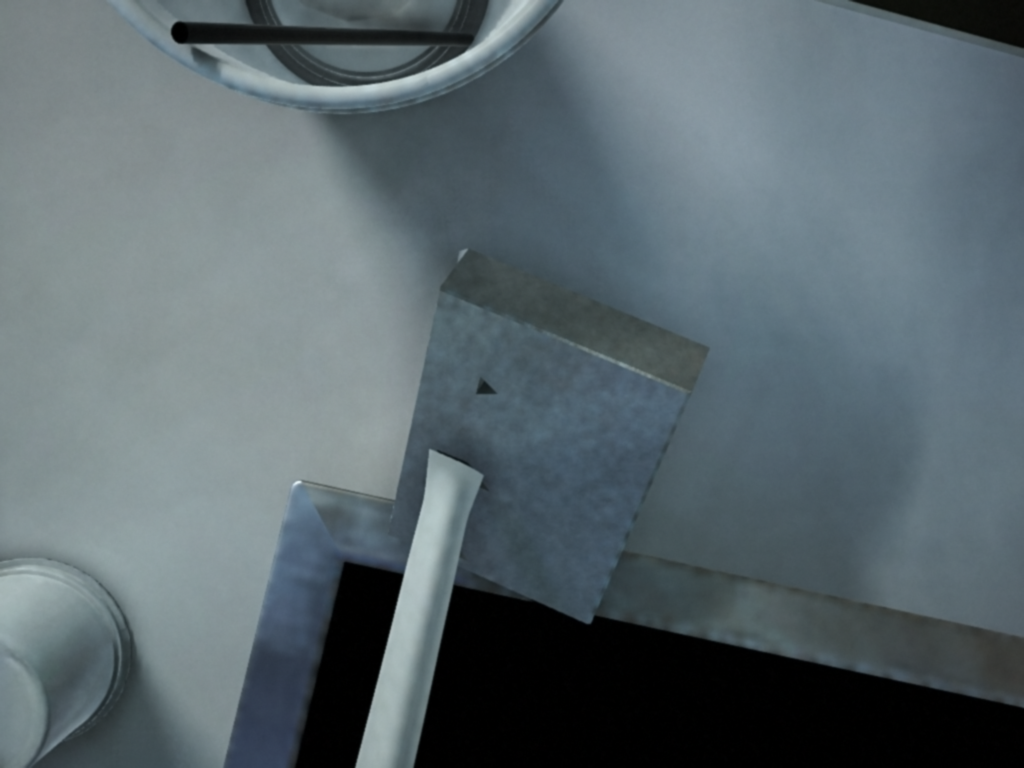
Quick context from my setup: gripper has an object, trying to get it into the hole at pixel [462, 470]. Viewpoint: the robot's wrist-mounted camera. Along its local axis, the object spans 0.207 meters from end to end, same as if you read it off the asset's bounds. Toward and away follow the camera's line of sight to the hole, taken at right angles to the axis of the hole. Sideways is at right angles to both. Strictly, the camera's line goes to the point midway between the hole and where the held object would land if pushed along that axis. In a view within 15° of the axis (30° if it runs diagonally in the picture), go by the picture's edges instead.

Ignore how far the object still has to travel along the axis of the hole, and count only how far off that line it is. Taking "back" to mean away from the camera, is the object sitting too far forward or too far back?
too far forward
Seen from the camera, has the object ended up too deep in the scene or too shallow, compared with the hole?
Too shallow
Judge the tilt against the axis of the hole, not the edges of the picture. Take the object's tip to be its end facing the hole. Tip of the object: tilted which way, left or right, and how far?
14° to the left
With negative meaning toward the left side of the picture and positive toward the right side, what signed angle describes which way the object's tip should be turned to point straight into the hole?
+14°
